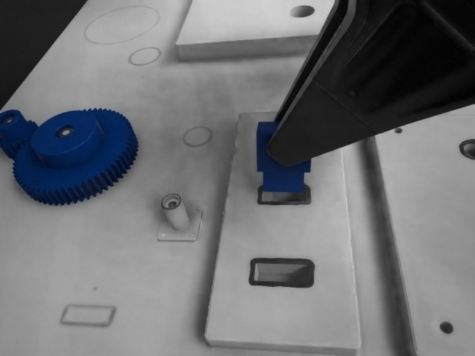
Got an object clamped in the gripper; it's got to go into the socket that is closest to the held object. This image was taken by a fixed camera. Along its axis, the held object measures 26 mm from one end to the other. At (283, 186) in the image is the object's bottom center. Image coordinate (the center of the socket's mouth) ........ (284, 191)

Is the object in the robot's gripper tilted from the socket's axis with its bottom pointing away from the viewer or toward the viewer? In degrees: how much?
toward, 19 degrees
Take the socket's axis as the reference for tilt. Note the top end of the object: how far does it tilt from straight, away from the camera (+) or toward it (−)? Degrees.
19°
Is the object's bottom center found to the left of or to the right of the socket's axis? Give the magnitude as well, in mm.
left, 0.3 mm
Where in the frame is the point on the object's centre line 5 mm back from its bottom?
(283, 176)
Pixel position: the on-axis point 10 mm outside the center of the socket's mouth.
(283, 176)
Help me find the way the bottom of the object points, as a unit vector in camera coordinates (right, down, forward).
[0.04, 0.87, 0.49]
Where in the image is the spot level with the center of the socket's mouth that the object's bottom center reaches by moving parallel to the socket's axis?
(283, 191)
